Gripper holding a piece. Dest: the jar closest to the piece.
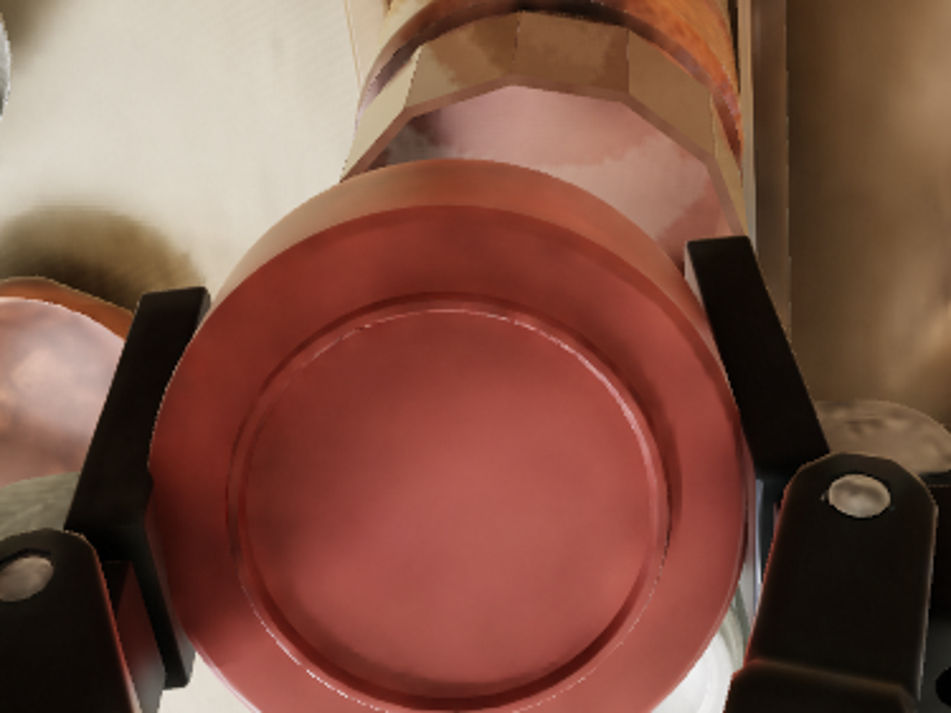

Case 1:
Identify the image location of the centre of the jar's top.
(536, 260)
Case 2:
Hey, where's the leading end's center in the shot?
(456, 427)
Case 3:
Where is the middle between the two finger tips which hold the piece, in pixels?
(453, 316)
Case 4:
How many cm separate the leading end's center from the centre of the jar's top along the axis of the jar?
2.66 cm
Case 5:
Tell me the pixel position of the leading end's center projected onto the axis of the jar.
(521, 411)
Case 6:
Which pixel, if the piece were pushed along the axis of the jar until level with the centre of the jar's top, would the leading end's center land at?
(480, 275)
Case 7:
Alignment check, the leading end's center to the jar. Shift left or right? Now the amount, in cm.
Right, 0.64 cm
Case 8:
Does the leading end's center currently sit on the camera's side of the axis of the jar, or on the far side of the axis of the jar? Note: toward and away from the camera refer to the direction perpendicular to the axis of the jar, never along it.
Far side
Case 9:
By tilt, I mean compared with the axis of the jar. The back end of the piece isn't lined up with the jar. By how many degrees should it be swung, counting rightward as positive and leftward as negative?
-2°
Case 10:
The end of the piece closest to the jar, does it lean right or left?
It leans left.
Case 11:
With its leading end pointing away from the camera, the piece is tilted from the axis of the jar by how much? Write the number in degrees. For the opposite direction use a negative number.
22
